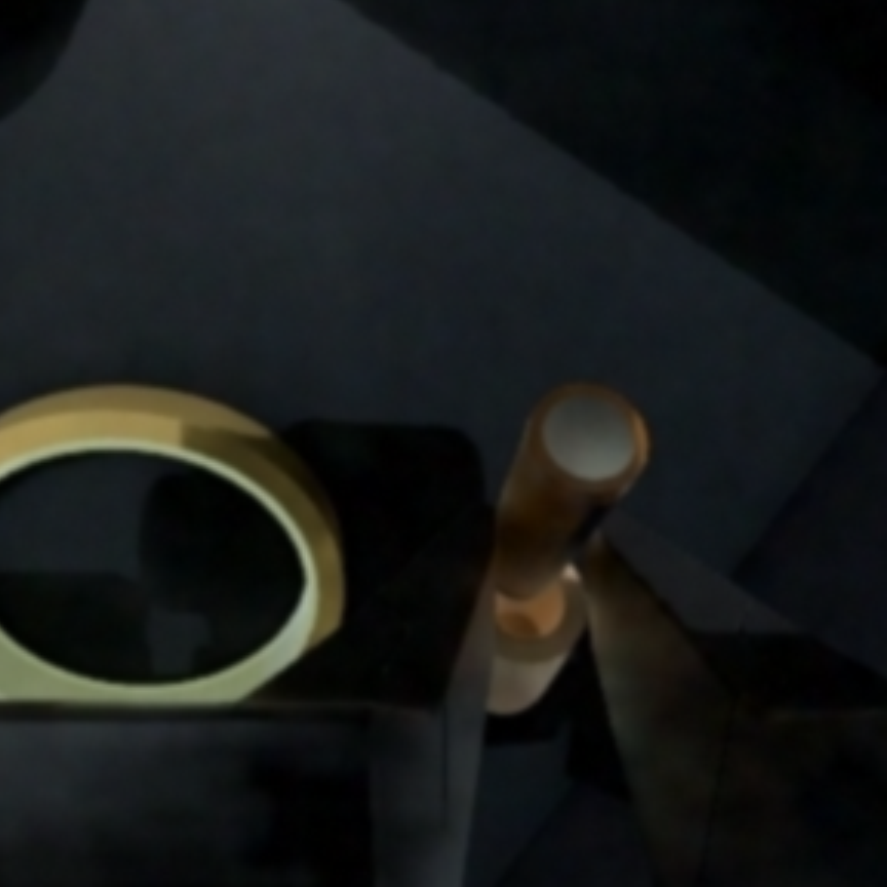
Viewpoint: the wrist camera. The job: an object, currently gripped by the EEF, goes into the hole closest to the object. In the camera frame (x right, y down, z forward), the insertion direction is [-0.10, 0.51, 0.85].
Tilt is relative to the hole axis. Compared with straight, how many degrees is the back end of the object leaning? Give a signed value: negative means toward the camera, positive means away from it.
-3°
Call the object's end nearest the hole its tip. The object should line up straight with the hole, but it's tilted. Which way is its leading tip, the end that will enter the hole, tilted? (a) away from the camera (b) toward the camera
a
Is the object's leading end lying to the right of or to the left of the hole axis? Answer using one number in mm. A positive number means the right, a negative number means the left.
-4
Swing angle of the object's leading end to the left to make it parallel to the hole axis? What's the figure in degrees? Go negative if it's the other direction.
-4
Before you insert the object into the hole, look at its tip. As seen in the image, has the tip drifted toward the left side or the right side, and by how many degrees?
The left side, 4 degrees
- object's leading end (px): (518, 563)
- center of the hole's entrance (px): (526, 601)
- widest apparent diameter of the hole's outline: 76 px
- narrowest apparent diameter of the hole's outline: 72 px
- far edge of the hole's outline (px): (538, 567)
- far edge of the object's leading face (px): (531, 529)
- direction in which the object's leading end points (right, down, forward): [-0.14, 0.44, 0.89]
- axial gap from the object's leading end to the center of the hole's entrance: 19 mm
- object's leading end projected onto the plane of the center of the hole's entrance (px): (507, 599)
